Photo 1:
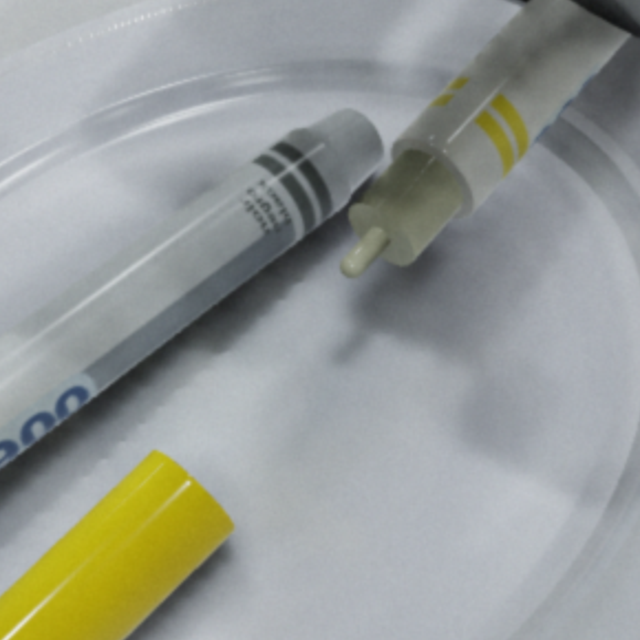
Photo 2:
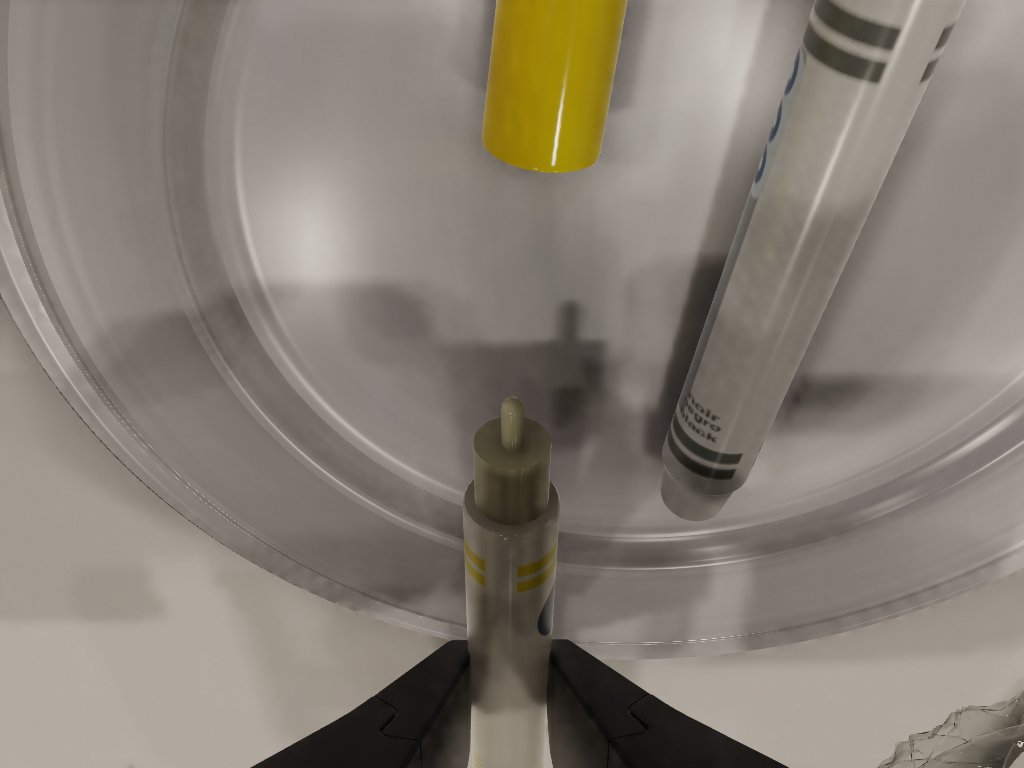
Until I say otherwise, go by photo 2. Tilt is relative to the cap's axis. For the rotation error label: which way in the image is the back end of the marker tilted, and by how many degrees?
Right, 5.9°
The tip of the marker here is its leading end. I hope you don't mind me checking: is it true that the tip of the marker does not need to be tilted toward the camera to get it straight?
Yes
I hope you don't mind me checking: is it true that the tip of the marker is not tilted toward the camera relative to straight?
No
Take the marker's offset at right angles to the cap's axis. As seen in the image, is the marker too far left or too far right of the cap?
Too far right
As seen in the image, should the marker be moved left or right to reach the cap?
Left
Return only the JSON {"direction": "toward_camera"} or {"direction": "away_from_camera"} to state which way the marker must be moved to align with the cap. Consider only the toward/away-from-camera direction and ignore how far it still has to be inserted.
{"direction": "away_from_camera"}
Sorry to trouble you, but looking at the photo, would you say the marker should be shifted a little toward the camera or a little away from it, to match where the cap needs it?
away
